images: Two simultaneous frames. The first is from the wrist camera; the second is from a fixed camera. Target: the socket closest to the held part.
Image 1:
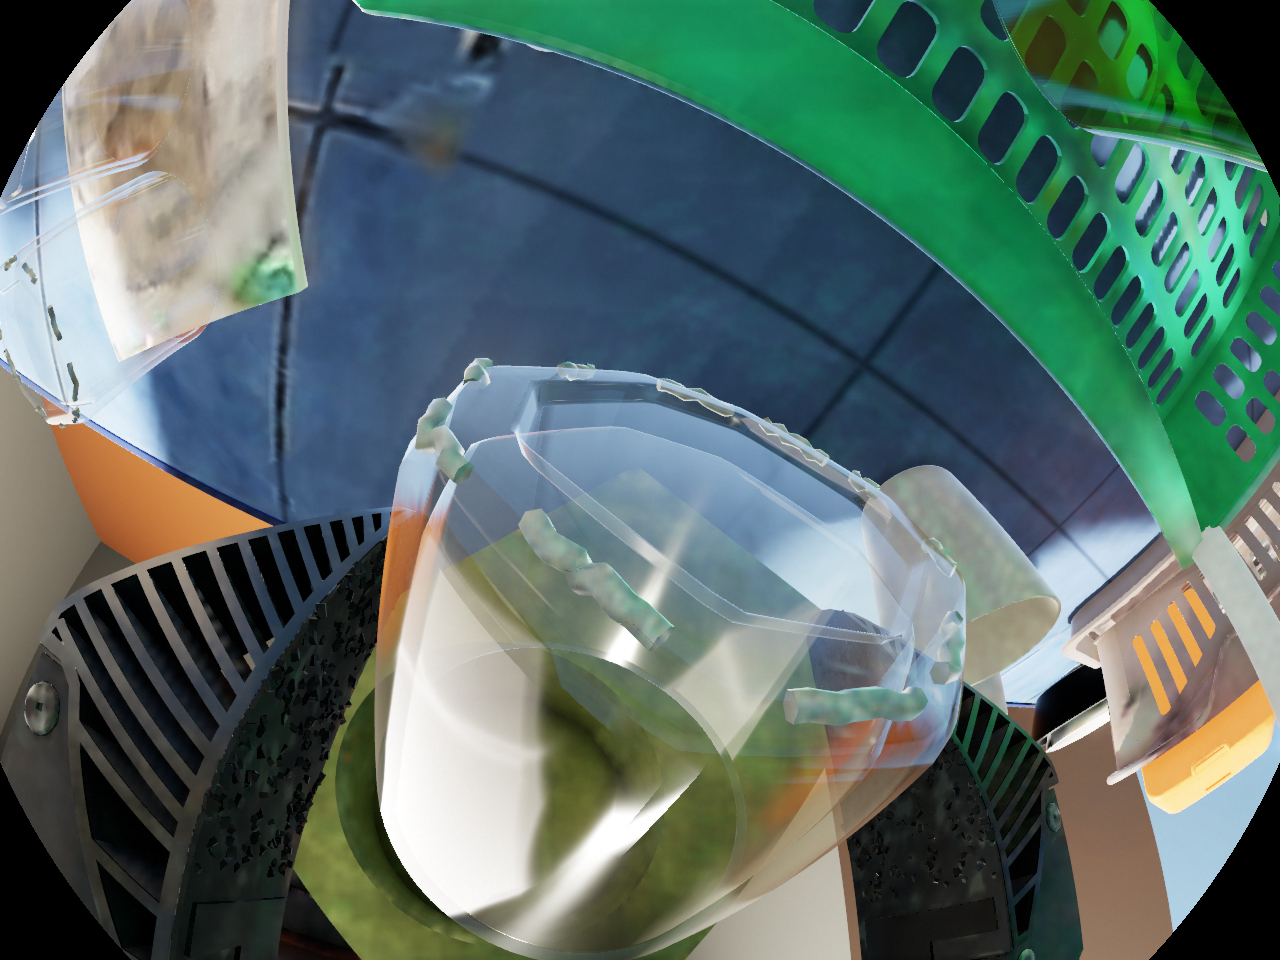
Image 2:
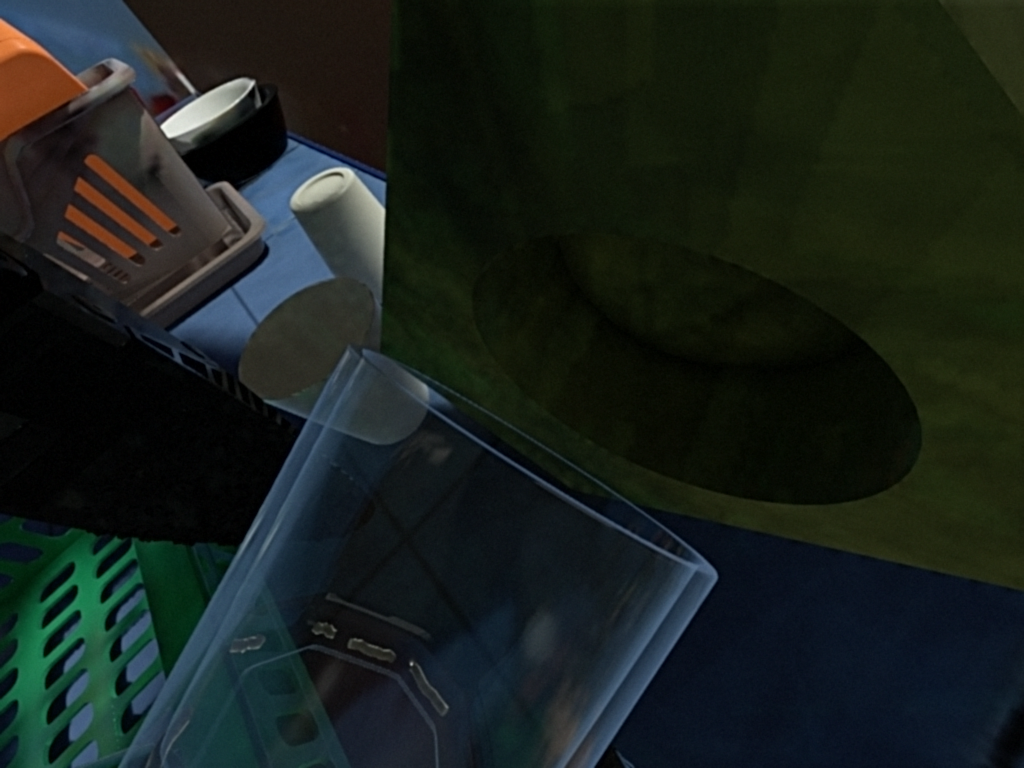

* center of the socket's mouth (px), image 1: (499, 785)
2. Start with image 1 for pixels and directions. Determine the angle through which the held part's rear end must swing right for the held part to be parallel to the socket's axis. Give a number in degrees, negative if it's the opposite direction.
-6
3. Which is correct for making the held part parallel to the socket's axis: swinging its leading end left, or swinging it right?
right
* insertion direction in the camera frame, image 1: [-0.25, 0.73, 0.64]
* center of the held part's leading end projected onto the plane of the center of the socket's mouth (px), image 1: (564, 795)
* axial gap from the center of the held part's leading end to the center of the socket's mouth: 1.80 cm
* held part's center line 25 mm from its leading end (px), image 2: (458, 555)
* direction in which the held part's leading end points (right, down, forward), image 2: [0.52, -0.85, 0.06]
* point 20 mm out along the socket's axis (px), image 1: (499, 765)
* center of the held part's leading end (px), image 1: (574, 779)
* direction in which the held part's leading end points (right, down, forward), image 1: [-0.34, 0.85, 0.41]
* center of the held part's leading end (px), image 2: (525, 444)
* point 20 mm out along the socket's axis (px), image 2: (588, 489)
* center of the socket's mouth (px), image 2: (634, 398)
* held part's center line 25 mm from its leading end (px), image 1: (615, 712)
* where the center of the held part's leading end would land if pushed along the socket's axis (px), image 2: (568, 373)
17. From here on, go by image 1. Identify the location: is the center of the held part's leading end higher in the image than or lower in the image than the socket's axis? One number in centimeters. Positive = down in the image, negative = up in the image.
0.04
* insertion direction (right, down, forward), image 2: [0.52, -0.79, 0.32]
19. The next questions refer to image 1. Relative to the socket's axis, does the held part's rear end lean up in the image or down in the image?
up
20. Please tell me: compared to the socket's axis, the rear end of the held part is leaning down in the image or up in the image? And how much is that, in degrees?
14° up
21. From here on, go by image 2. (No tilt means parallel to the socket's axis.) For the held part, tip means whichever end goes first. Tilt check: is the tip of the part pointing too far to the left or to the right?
right
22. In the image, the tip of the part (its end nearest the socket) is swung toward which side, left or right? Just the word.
right
